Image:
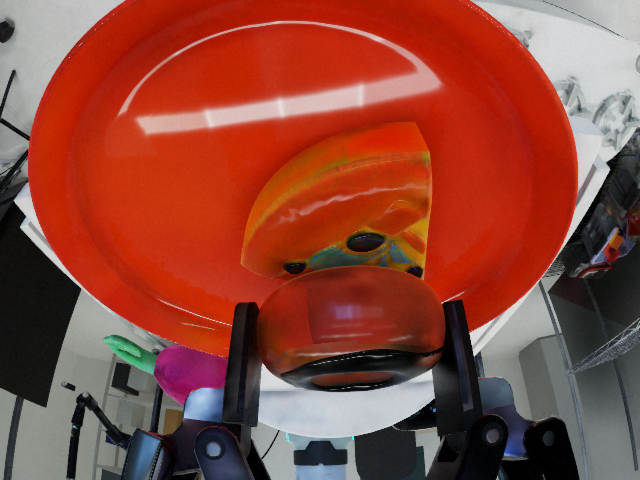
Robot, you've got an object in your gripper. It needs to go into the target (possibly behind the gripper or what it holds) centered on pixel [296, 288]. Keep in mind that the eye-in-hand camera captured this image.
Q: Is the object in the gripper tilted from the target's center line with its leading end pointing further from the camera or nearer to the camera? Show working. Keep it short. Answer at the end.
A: Leading end at [348, 305]
20 mm back along its center line: [351, 361]
If it were straight, that would be at [351, 361]
The difference has a component of 0.6 px further from the camera
At about 0.95 px/mm, that's 0.6 / 0.95 = 0.6 mm
Its rear end leans asin(0.6 / 20) = 2° that way, so its leading end points nearer to the camera
Answer: nearer
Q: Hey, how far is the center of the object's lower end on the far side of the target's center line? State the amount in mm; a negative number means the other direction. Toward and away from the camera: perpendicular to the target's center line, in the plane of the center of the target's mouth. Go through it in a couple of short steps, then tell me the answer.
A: Leading end at [348, 305], target at [296, 288]
Gap along the axis ≈ 3.3 mm
Pushed straight in, it lands at [347, 296]
Its miss has a component of 9.1 px further from the camera
Scale that way ≈ 1.46 px/mm
Offset = 9.1 / 1.46 = 6.2 mm
Answer: 6.2
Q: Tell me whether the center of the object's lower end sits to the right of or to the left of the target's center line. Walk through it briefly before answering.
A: Leading end at [348, 305], target at [296, 288]
Gap along the axis ≈ 3.3 mm
Pushed straight in, it lands at [347, 296]
Its miss has a component of 51.1 px to the right
Scale that way ≈ 2.97 px/mm
Offset = 51.1 / 2.97 = 17.2 mm
Answer: right
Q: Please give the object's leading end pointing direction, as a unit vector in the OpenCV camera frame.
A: [0.00, -0.80, 0.61]
